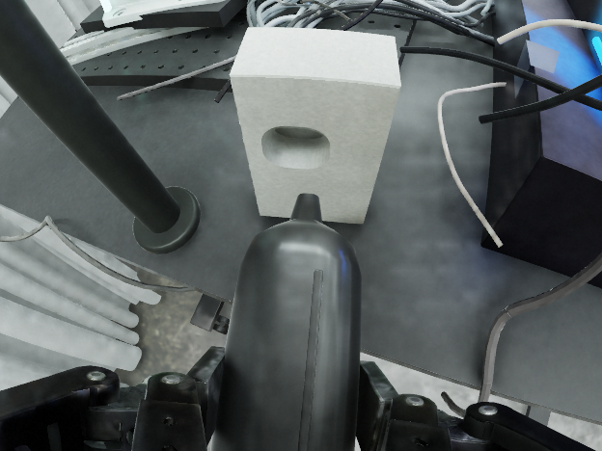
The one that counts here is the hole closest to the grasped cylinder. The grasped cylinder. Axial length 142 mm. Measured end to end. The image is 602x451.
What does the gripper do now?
Swing the grasped cylinder's tail end 2.8° away from the camera, pivoting on its leading end. Move the grasped cylinder 8.4 mm left and 2.6 mm away from the camera. Then guide it straight in.
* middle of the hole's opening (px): (295, 148)
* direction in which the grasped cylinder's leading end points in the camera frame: [0.09, -0.91, 0.39]
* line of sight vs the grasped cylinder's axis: 55.1°
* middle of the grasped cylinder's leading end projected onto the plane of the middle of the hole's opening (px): (314, 147)
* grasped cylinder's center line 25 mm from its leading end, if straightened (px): (302, 252)
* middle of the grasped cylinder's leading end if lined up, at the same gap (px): (288, 200)
